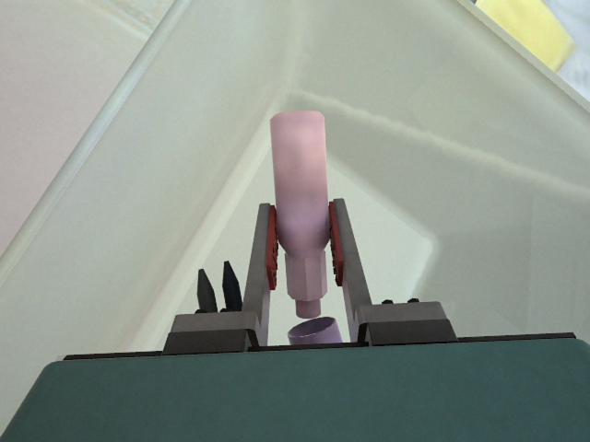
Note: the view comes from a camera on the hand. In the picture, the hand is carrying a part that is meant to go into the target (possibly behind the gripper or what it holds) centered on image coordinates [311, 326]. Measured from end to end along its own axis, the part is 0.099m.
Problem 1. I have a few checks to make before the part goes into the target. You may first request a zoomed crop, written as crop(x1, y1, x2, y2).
crop(240, 230, 390, 380)
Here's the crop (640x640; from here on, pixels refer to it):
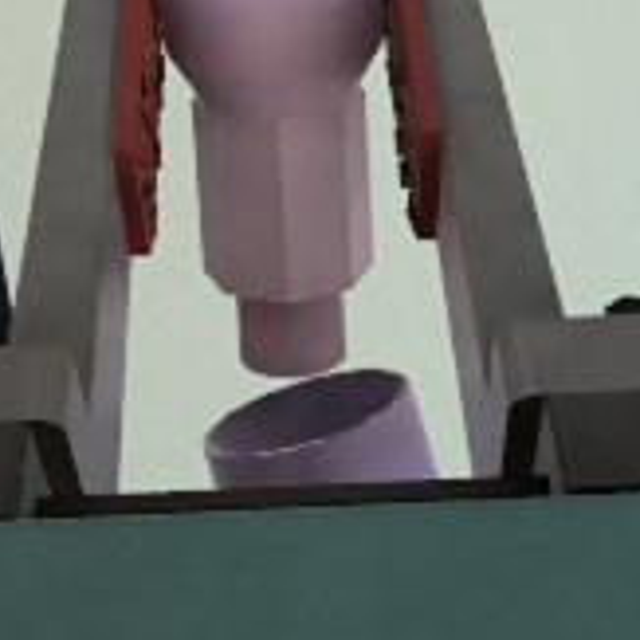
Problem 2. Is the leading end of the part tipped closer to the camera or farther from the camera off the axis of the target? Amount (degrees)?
Farther, 13°
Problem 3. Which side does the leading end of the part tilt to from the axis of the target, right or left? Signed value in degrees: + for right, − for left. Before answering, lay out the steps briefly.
Leading end at [293, 353]
30 mm back along its center line: [278, 115]
If it were straight, that would be at [222, 116]
The difference has a component of 53.5 px right
At about 8.32 px/mm, that's 53.5 / 8.32 = 6.4 mm
Its back end leans asin(6.4 / 30) = 12° that way, so its leading end points left
Final answer: -12
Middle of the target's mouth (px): [306, 411]
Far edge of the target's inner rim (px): [298, 384]
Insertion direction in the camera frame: [0.29, 0.96, -0.04]
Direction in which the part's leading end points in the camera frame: [0.06, 0.98, 0.17]
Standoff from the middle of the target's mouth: 5.6 mm
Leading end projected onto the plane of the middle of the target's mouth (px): [306, 398]
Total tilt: 18°
